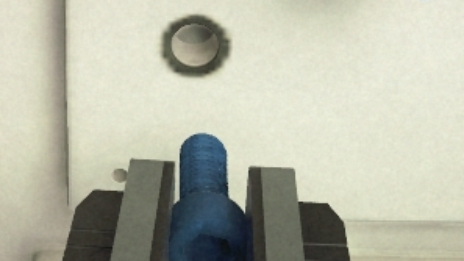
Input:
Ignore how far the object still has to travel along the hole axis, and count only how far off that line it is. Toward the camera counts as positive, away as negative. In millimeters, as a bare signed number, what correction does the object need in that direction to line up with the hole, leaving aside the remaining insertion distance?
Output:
2.9

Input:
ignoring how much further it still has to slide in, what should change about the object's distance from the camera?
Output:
make it closer

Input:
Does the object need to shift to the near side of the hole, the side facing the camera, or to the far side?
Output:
near
